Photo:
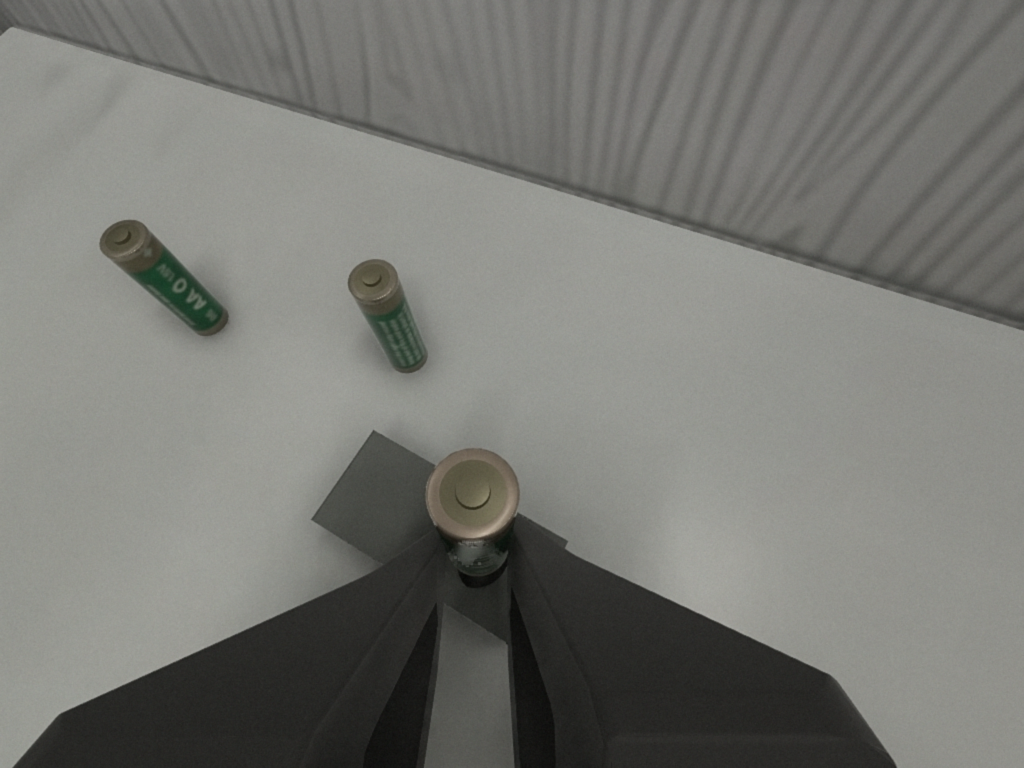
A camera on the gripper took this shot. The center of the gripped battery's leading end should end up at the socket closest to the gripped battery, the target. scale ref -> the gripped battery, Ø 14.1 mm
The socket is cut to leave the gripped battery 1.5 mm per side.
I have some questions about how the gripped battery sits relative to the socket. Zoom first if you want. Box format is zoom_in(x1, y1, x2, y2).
zoom_in(410, 450, 580, 620)
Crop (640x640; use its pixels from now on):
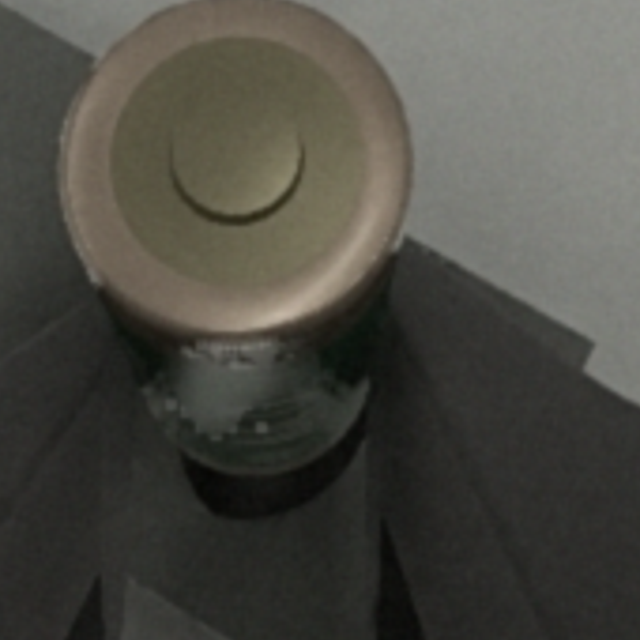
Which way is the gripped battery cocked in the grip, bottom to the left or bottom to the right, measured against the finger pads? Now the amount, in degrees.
0°
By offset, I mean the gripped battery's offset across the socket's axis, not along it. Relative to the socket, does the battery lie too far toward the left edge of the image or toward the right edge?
It lies too far toward the right edge.
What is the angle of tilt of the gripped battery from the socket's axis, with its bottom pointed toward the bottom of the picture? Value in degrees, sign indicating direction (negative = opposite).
2
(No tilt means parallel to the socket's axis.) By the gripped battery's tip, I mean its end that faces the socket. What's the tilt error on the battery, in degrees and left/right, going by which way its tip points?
4° left
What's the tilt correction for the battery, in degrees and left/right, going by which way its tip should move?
4° right
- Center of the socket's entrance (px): [247, 381]
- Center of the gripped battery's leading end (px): [256, 355]
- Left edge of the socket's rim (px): [118, 382]
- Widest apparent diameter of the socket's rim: 270 px
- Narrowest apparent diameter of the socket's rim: 256 px
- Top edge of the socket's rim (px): [250, 250]
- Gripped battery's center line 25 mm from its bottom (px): [248, 275]
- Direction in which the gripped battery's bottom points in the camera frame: [-0.04, 0.42, 0.91]
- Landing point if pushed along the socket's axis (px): [274, 379]
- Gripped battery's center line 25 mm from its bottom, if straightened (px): [209, 289]
